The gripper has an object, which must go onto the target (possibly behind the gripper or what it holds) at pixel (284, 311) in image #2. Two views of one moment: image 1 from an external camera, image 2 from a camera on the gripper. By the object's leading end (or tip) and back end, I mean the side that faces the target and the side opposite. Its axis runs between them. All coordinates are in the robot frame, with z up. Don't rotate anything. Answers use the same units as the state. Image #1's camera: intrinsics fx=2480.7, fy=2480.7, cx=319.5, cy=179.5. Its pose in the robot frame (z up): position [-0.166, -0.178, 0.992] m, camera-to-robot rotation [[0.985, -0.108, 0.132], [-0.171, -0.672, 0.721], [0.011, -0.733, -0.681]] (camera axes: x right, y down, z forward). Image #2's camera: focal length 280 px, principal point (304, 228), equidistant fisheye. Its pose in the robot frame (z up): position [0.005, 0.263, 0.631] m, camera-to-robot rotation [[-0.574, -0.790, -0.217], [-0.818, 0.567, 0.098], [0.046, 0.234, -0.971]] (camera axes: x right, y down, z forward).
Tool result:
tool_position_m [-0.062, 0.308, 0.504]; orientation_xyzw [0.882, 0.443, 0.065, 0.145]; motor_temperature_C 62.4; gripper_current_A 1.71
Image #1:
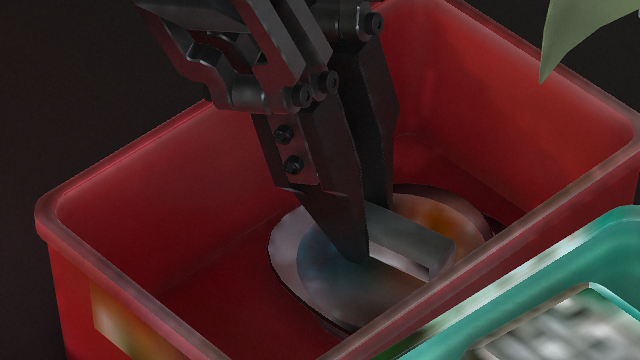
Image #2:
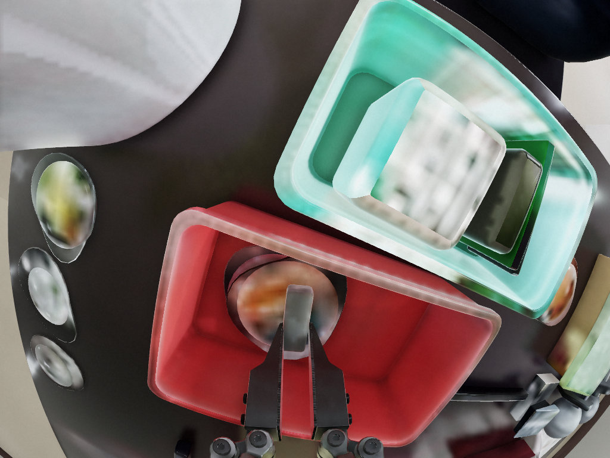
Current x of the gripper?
-0.062
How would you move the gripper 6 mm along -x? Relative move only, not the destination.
[-0.006, 0.000, 0.000]
